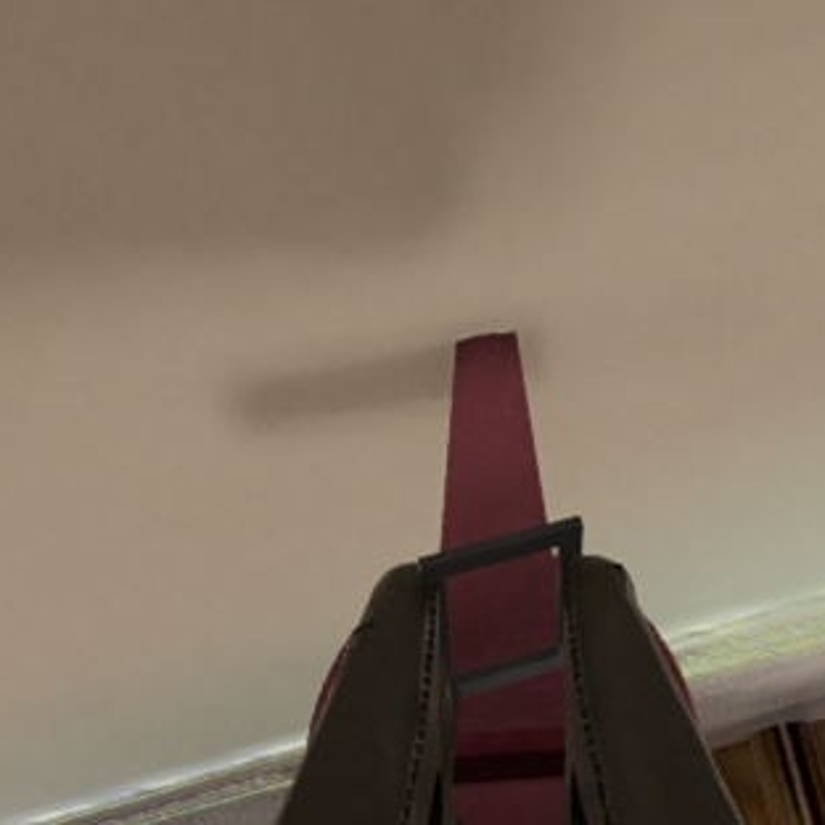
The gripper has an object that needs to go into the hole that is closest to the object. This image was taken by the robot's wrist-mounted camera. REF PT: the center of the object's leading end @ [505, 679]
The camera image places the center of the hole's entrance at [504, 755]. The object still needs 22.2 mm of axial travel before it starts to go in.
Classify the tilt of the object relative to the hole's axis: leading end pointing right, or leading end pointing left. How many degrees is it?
Right, 1 degree
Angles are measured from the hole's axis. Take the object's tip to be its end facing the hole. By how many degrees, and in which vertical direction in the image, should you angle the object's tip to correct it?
18° up
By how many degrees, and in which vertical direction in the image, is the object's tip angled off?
18° down
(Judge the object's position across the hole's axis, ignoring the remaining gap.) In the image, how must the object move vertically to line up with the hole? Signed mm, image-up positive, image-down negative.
-1.9 mm
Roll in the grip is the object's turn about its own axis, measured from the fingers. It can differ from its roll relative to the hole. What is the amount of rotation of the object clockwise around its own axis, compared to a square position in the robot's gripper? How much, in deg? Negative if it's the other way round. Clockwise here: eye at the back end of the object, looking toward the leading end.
-15
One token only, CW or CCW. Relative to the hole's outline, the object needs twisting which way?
CW
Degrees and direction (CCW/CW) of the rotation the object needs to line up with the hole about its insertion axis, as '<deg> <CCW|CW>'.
13 CW
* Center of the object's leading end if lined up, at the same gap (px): [504, 702]
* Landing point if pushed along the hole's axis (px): [505, 734]
